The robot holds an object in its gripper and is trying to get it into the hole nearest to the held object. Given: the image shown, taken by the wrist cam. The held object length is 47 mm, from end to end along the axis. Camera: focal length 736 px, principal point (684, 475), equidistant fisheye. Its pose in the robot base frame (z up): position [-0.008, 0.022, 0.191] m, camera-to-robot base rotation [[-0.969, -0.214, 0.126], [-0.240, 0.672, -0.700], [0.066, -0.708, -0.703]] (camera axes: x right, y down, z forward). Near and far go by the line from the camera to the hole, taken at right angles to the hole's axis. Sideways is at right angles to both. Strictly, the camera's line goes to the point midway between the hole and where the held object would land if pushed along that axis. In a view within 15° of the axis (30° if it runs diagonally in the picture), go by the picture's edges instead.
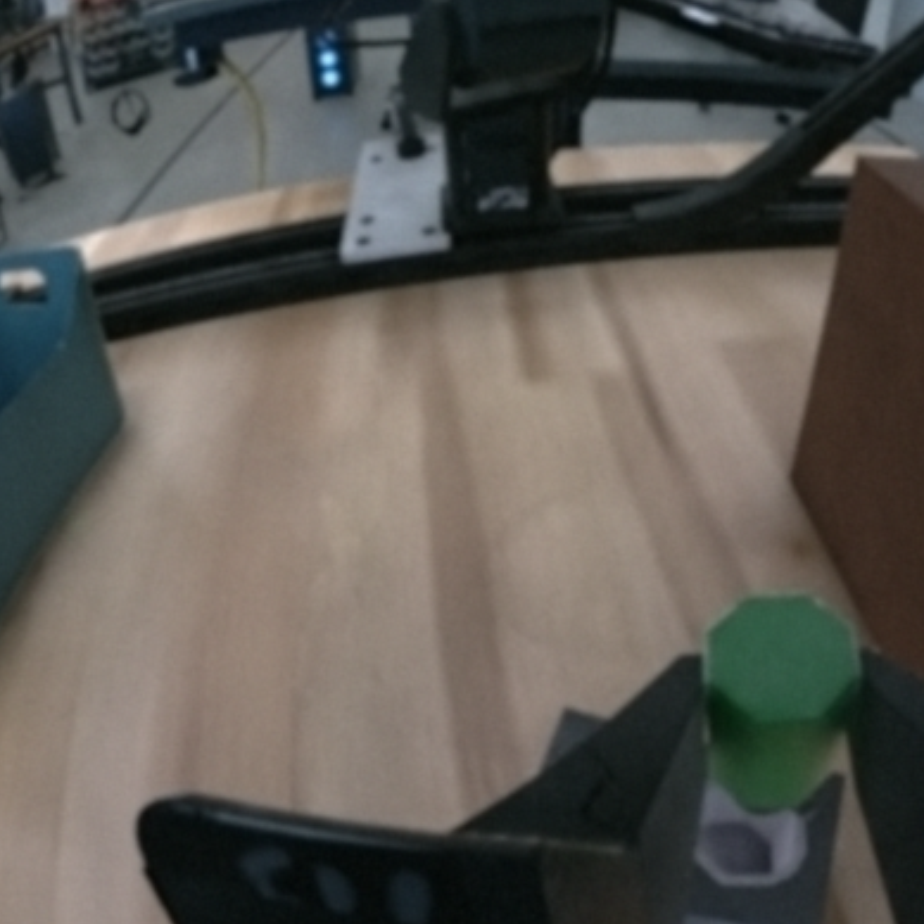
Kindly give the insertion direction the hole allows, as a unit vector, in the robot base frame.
[0.00, 0.00, -1.00]
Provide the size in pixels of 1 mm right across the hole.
4.8
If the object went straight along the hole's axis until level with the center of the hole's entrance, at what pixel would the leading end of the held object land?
(747, 821)
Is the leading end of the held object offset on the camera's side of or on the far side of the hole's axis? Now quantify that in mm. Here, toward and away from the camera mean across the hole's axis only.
1.5 mm to the far side
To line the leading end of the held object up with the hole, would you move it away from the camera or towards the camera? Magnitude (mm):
1.5 mm towards
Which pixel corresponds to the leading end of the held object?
(764, 784)
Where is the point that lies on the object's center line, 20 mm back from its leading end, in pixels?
(770, 739)
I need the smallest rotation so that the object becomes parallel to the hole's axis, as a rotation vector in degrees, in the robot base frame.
[1, -6, 0]
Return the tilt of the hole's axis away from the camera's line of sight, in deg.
20
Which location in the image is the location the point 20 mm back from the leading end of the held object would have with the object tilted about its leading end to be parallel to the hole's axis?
(784, 739)
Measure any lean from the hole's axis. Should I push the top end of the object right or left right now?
Right
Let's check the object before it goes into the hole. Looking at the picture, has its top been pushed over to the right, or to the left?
Left
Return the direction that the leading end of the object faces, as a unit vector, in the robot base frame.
[-0.11, -0.02, -0.99]
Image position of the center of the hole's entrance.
(746, 828)
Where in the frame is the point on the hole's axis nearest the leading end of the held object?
(763, 791)
